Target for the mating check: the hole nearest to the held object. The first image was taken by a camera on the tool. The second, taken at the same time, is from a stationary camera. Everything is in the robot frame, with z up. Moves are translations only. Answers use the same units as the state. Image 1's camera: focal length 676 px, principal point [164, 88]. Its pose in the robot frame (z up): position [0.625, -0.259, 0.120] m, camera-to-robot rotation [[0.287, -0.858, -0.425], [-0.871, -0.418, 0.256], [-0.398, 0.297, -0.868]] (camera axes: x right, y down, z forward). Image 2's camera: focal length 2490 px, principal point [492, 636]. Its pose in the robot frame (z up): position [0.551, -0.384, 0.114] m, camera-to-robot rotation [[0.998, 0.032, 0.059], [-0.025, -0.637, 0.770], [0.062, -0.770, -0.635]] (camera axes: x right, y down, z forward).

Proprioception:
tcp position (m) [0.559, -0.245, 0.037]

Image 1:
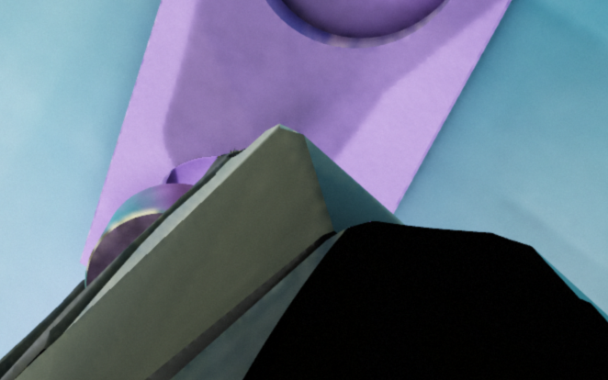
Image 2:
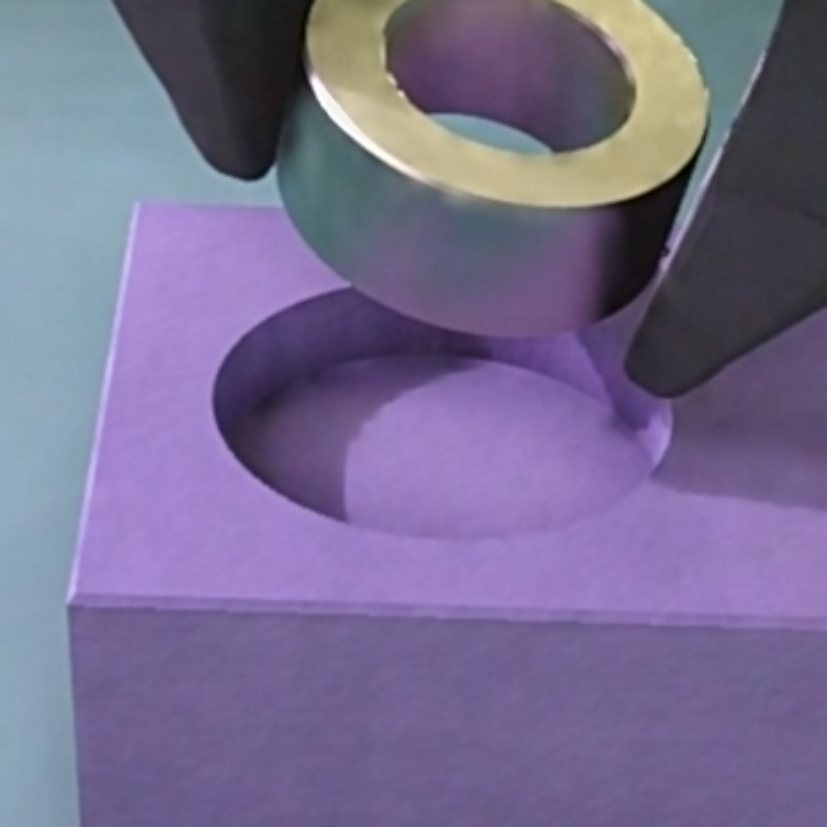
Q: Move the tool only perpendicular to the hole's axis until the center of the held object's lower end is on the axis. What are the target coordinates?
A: [0.558, -0.249, 0.037]
